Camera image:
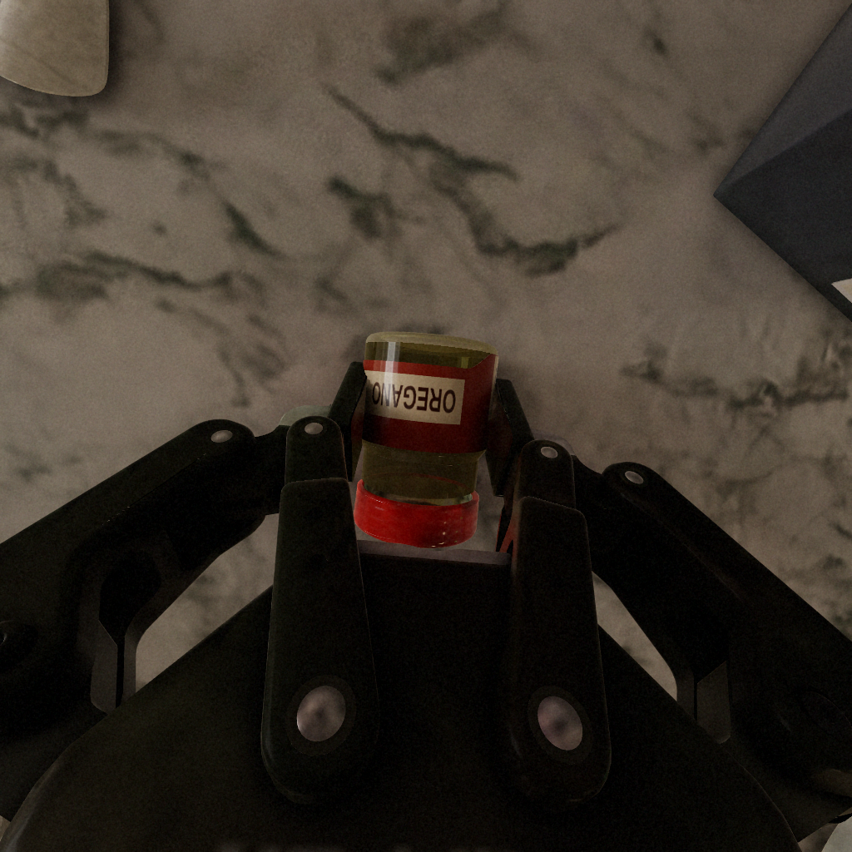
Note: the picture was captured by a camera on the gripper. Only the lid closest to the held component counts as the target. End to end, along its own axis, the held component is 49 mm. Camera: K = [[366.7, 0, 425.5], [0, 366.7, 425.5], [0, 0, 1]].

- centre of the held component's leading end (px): x=418, y=480
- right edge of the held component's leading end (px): x=475, y=485
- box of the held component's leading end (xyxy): [361, 465, 475, 499]
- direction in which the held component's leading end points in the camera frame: [-0.09, 0.99, 0.13]
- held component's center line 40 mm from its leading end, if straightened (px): x=431, y=366
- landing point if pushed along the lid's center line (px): x=417, y=488

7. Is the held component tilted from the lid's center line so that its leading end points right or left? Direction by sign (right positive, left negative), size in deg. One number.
1

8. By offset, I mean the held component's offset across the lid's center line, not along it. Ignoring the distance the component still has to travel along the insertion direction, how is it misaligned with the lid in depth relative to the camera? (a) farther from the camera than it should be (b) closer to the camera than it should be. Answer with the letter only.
b

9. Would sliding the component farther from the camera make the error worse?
No
